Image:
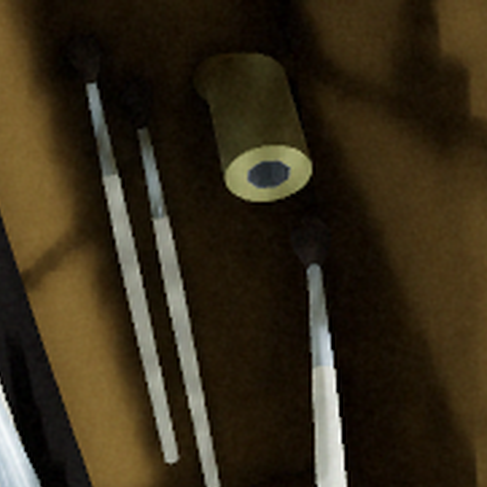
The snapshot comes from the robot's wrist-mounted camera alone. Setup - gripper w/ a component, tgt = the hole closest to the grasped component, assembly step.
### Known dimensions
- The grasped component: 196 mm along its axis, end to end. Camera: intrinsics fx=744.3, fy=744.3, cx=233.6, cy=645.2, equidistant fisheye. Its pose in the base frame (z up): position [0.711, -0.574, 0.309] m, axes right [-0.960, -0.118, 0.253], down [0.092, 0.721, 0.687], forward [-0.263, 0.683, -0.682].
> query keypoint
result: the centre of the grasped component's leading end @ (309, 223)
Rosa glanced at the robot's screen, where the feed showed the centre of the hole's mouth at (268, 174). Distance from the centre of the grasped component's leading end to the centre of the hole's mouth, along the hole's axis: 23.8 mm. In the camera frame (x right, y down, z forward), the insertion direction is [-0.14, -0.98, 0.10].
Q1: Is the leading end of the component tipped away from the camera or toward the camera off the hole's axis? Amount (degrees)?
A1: Away, 8 deg
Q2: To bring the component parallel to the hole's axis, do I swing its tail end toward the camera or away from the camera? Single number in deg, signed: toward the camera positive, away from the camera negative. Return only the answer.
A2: -8
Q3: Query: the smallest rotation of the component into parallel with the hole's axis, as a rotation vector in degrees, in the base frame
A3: [-5, -7, 6]
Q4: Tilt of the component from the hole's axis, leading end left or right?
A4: Right
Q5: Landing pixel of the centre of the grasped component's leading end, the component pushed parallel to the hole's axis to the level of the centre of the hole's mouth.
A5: (295, 169)
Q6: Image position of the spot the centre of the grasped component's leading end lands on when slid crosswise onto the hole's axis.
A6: (281, 228)
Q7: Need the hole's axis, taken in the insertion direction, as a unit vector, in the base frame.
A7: [0.02, -0.62, -0.78]
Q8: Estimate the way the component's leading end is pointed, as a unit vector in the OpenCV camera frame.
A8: [-0.01, -0.97, 0.22]
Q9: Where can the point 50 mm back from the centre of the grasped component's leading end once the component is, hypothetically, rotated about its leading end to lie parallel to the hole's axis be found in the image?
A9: (341, 358)
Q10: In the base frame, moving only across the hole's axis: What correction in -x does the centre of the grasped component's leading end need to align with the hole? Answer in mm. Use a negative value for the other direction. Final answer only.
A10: -8.1
